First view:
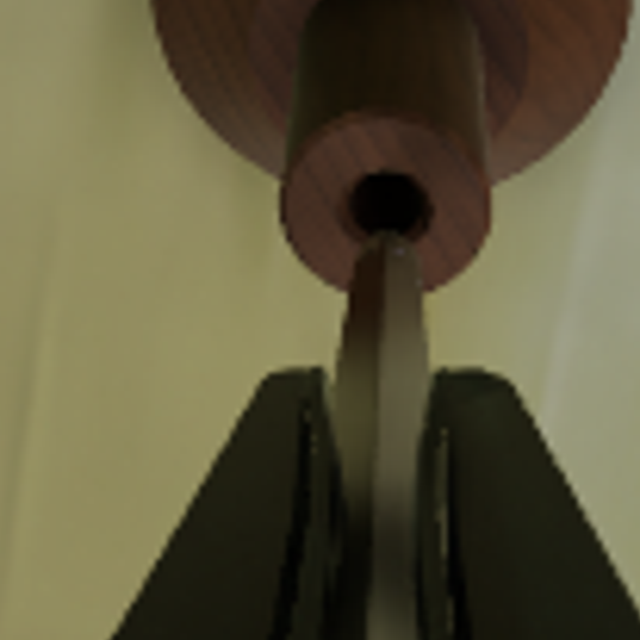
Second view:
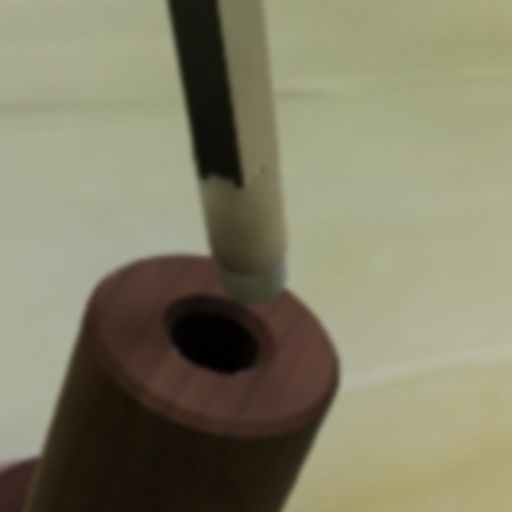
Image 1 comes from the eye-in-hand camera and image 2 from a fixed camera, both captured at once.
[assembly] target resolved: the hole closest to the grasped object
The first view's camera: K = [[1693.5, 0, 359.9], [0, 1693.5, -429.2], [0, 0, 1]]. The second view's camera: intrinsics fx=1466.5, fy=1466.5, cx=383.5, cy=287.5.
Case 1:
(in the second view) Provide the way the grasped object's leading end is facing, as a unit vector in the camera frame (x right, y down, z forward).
[0.01, 0.55, 0.83]
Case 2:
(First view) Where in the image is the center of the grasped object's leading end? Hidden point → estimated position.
[387, 260]
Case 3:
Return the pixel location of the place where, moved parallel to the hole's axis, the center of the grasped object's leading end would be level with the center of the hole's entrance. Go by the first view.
[388, 231]
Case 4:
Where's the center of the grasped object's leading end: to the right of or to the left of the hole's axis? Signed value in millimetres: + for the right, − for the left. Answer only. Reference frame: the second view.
+1.4
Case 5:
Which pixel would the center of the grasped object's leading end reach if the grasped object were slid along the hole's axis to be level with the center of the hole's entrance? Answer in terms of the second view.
[237, 323]
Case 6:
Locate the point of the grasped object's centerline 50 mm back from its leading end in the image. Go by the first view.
[385, 331]
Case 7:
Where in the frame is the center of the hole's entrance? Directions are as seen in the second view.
[218, 333]
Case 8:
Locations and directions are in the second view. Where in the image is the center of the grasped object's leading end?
[254, 281]
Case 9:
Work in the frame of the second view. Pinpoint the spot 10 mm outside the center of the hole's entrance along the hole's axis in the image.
[248, 256]
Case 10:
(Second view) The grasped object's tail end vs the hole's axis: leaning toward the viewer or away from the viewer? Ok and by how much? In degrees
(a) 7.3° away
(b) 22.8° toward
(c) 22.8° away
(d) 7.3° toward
b
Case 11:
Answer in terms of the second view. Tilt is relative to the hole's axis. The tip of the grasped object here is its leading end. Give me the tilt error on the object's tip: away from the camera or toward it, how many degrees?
Away from the camera, 22.8°
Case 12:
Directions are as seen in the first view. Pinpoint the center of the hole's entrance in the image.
[385, 210]
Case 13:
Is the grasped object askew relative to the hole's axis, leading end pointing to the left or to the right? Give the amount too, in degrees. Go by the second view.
right, 16.3°
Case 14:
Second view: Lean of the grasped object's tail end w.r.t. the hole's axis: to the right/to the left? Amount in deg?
left, 16.3°
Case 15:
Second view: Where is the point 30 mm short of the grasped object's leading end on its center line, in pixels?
[224, 73]
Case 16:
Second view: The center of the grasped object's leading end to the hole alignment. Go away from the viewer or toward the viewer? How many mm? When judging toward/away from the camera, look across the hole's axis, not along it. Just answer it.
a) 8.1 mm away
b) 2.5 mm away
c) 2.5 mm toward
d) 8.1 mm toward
c
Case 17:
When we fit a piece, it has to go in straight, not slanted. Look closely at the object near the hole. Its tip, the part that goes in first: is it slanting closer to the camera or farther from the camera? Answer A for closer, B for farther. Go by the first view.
B
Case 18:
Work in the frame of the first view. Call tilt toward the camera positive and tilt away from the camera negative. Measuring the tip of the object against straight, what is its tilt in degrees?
-27.7°
